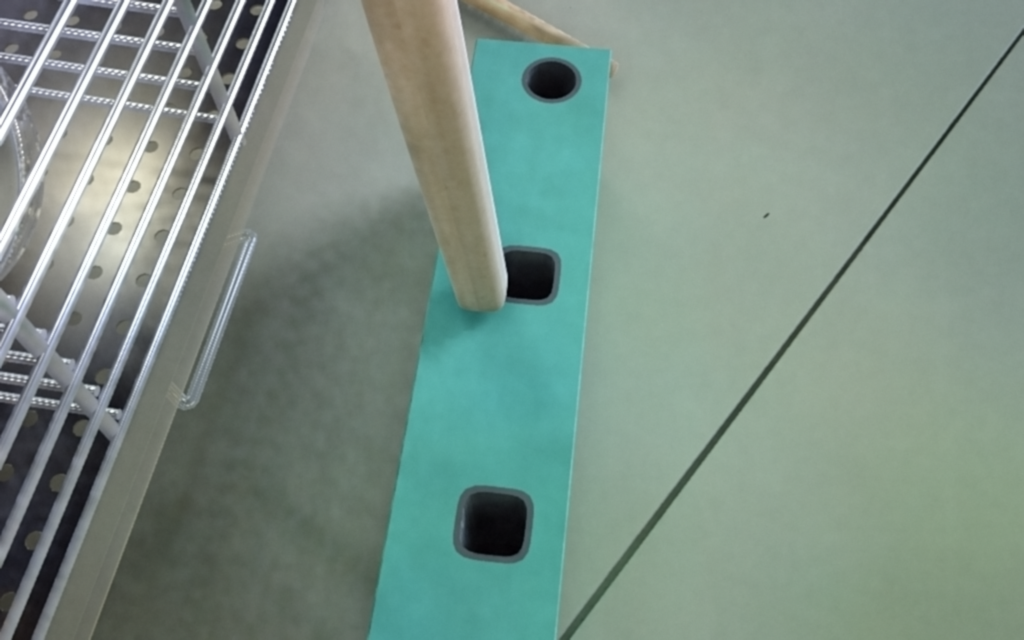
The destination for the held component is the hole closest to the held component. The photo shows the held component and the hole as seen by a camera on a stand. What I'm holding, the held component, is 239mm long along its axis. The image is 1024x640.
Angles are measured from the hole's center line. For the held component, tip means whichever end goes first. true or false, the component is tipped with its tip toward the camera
false

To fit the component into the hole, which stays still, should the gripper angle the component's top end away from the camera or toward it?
Angle the top end 9 degrees away from the camera.

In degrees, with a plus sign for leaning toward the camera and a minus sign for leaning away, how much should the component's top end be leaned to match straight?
-9°

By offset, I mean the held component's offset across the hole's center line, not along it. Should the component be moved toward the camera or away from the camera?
away from the camera

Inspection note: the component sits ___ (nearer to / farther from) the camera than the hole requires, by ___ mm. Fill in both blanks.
Nearer to, 3.9 mm

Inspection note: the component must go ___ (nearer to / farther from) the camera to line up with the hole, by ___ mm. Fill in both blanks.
Farther from, 3.9 mm

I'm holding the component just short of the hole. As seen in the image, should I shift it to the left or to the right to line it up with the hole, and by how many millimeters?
To the right, 7.9 mm

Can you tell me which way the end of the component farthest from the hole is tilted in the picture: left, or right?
Left

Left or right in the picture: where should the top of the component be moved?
Right

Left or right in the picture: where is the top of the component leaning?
Left
